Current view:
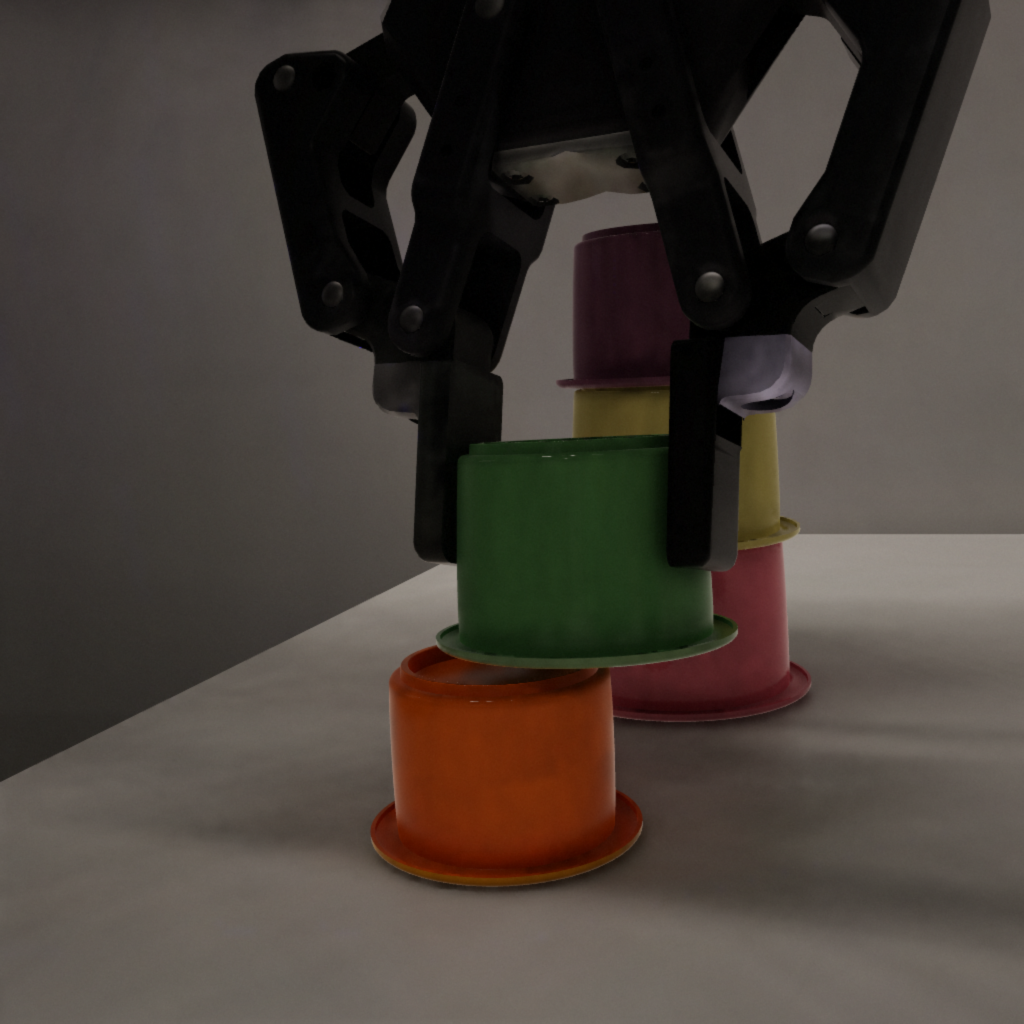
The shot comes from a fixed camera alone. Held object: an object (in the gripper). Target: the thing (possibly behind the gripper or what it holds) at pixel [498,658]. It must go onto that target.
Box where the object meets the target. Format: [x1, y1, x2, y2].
[380, 180, 970, 770]
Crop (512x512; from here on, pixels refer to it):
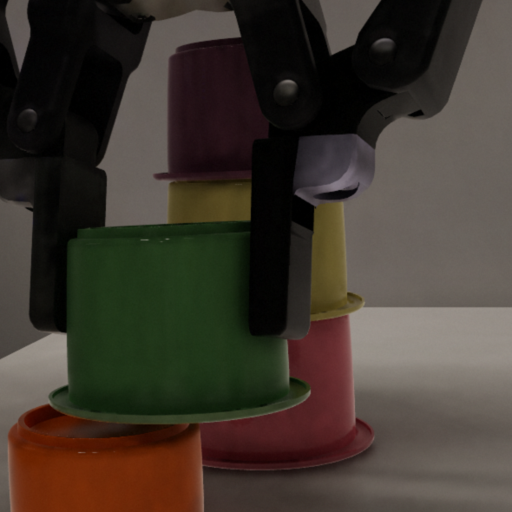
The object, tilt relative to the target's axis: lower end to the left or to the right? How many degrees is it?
0 deg
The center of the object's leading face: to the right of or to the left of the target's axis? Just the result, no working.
Right
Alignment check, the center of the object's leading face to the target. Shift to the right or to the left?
Left
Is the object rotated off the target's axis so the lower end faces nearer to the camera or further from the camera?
Nearer
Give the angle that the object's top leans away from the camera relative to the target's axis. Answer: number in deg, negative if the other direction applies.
3
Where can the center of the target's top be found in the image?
[103, 415]
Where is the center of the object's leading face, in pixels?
[178, 399]
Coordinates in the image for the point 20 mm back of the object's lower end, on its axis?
[174, 305]
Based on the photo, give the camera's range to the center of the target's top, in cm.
22.1 cm
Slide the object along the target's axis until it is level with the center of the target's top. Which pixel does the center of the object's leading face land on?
[179, 414]
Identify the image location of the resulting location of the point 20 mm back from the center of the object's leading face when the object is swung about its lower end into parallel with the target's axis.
[175, 305]
